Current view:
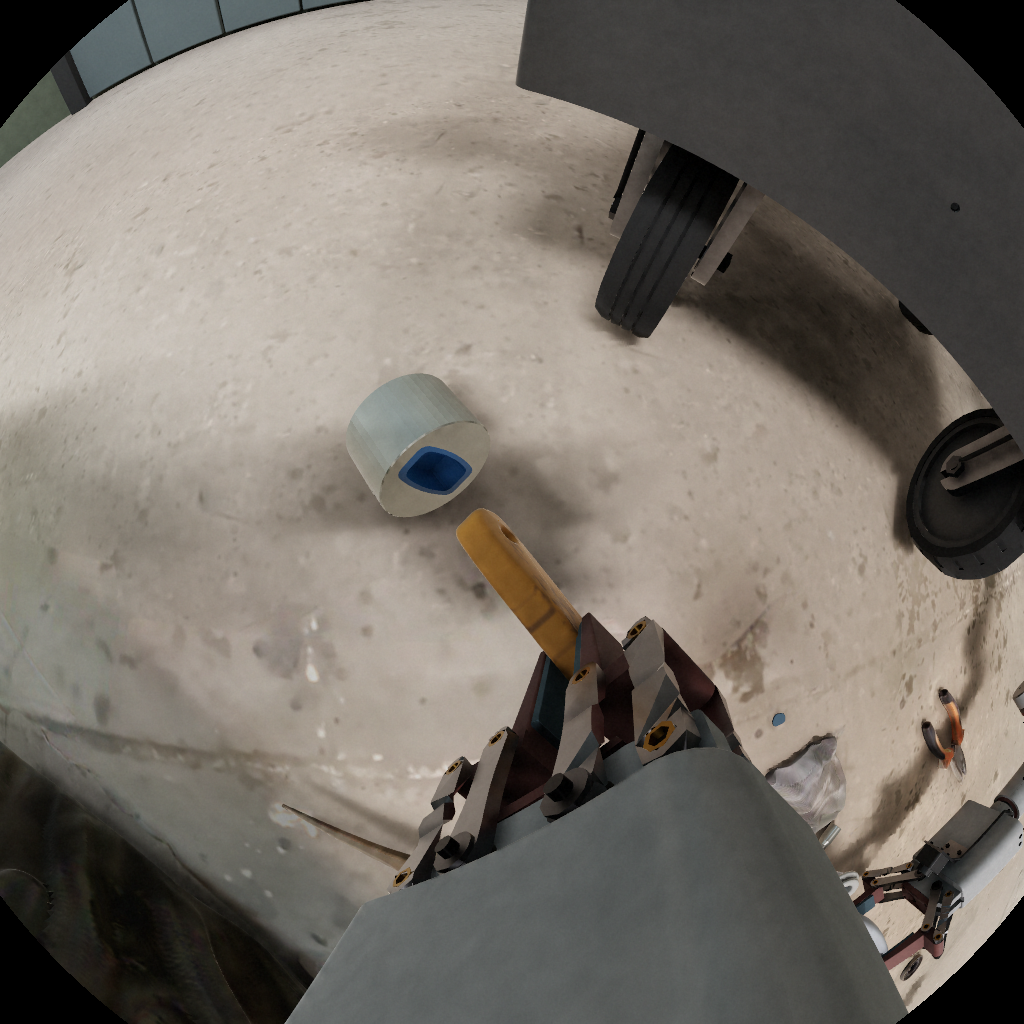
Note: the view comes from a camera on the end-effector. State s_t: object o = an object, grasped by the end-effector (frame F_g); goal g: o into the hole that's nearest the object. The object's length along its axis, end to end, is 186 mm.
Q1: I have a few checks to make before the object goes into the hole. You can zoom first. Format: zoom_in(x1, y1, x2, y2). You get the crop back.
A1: zoom_in(350, 420, 610, 680)
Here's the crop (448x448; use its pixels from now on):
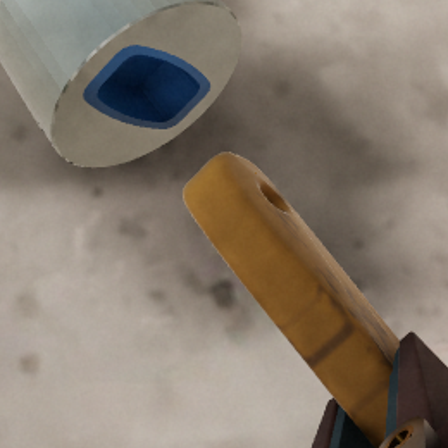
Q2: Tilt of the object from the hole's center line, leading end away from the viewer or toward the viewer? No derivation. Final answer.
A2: Away
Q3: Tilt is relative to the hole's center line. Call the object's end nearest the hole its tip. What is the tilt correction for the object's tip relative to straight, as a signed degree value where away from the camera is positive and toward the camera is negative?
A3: -3°
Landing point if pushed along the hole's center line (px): [151, 90]
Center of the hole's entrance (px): [151, 90]
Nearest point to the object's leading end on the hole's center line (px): [214, 172]
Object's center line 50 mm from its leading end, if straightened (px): [331, 319]
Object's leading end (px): [214, 172]
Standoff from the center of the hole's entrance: 32.1 mm
